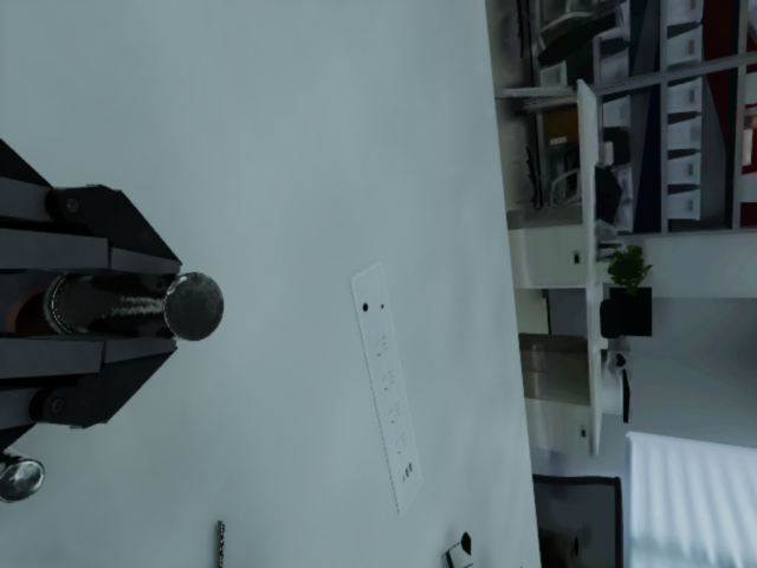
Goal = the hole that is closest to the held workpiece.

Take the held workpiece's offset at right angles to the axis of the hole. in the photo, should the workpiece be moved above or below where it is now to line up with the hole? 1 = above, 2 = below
2
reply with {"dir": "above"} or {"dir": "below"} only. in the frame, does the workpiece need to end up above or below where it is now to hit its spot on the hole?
{"dir": "below"}
